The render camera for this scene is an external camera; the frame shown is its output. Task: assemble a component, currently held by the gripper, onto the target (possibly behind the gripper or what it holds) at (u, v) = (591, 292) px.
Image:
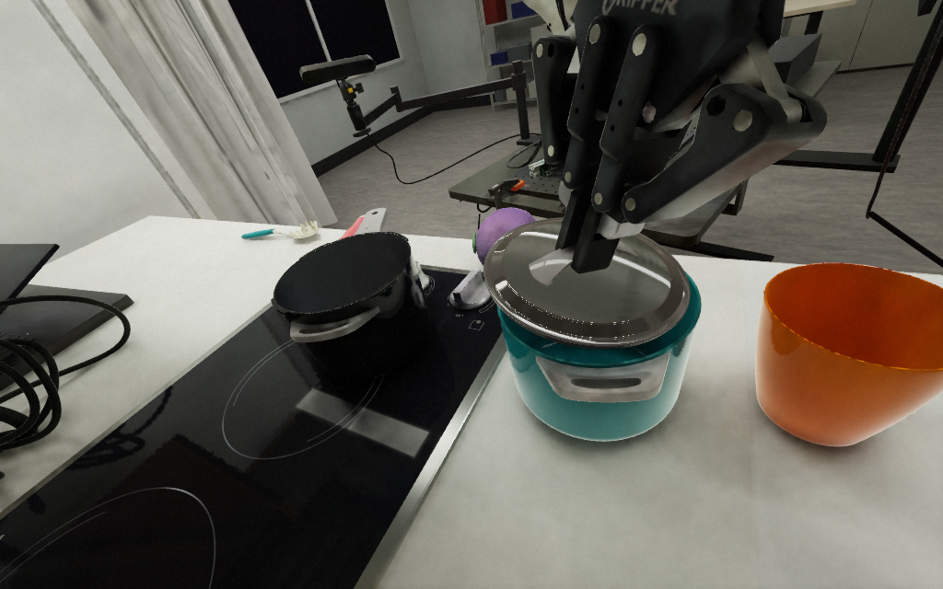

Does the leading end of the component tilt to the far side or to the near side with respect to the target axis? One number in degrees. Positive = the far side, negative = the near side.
3
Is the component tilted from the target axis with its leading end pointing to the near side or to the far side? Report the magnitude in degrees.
Far side, 3°
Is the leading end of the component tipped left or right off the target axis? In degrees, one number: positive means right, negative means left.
-11
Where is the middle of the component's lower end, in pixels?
x=580, y=275
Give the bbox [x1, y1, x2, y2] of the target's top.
[497, 242, 702, 365]
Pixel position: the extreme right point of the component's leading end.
x=682, y=286
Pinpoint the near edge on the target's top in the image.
x=593, y=365
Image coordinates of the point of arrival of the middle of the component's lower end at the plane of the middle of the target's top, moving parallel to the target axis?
x=581, y=292
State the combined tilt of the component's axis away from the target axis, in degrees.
11°
